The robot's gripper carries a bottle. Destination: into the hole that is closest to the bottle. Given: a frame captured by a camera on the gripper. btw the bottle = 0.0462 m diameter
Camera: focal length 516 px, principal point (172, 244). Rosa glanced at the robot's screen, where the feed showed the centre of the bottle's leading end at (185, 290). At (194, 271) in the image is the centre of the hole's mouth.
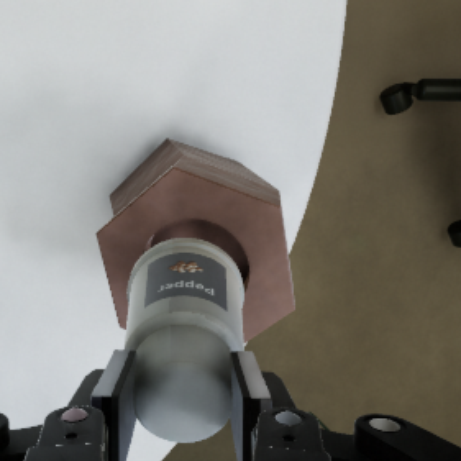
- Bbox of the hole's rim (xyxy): [140, 218, 249, 320]
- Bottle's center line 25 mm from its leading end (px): (184, 321)
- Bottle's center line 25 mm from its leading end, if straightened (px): (174, 318)
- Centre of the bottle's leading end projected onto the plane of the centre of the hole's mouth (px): (193, 270)

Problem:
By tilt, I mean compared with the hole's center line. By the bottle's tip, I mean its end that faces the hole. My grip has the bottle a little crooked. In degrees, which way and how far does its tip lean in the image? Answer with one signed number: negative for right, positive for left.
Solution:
8.5°

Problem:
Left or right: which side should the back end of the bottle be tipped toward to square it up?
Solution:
Left
